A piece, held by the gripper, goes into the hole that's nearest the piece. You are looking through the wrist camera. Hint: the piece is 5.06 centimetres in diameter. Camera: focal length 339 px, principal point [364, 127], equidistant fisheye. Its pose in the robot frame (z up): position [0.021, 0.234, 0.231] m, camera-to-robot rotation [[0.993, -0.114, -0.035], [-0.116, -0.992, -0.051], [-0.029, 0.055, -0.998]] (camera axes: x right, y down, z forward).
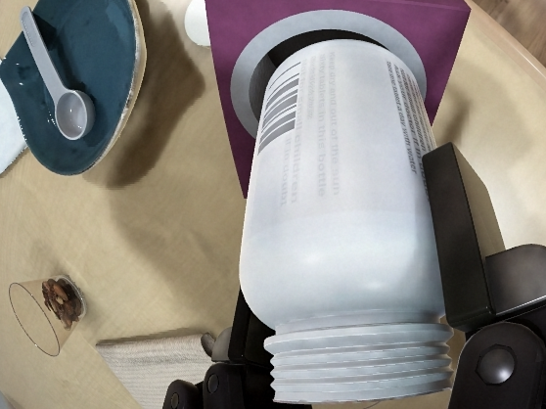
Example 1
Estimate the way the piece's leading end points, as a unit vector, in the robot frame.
[-0.03, 0.68, -0.73]
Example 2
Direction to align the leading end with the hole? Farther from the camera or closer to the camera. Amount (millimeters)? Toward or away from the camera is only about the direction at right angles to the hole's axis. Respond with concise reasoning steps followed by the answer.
Leading end at [342, 101], hole at [329, 100]
Gap along the axis ≈ 0.6 mm
Pushed straight in, it lands at [341, 99]
Its miss has a component of 0.3 px farther from the camera
Scale that way ≈ 2.28 px/mm
Offset = 0.3 / 2.28 = 0.1 mm
So: Closer, 0.1 mm
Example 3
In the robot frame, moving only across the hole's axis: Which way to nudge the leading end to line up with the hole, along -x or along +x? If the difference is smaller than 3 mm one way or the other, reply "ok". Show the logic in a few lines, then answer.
Move right ≈ -4.3 mm, along [0.99, -0.05, -0.11]
Move farther from the camera ≈ -0.1 mm, along [-0.12, -0.73, -0.67]
x: -4.3 × 0.99 + -0.1 × -0.12 = -4.2 mm
So: -x
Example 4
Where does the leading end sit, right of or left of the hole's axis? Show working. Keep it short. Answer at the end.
Leading end at [342, 101], hole at [329, 100]
Gap along the axis ≈ 0.6 mm
Pushed straight in, it lands at [341, 99]
Its miss has a component of 12.9 px right
Scale that way ≈ 3.0 px/mm
Offset = 12.9 / 3.0 = 4.3 mm
So: Right
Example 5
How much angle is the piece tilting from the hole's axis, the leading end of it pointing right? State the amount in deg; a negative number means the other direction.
1
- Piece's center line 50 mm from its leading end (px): [351, 240]
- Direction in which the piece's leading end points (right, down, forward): [-0.08, -0.71, 0.69]
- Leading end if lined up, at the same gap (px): [329, 101]
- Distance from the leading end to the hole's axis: 4.3 mm
